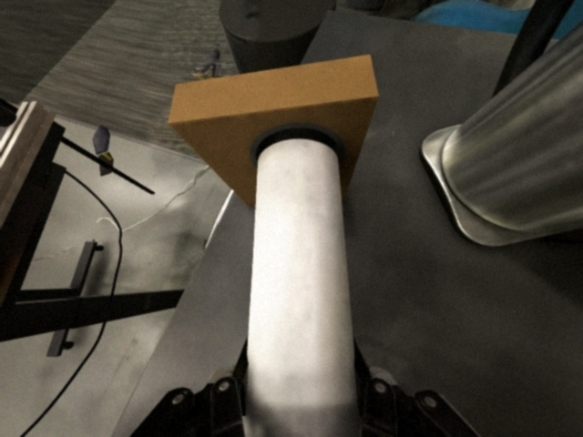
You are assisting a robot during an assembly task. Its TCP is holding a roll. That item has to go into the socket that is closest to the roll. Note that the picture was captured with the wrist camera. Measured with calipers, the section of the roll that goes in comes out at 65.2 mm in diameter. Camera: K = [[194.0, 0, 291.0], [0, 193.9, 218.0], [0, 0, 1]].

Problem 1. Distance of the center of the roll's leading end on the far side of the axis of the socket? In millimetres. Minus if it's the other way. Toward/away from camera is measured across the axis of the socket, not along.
-3
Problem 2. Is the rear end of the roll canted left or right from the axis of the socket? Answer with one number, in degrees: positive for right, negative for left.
-1
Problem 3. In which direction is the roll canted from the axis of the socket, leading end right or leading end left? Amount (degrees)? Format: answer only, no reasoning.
right, 1°
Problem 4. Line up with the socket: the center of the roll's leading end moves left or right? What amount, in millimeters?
0 mm
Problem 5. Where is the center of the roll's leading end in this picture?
(297, 165)
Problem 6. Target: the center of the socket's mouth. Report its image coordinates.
(296, 158)
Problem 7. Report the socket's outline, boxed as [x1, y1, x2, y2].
[255, 128, 338, 178]
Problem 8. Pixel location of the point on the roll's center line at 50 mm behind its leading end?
(298, 223)
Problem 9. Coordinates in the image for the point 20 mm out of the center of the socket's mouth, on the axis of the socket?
(297, 179)
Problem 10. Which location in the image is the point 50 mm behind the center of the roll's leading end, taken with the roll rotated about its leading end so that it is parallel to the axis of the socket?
(299, 223)
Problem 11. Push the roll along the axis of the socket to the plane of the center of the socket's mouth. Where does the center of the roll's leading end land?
(297, 156)
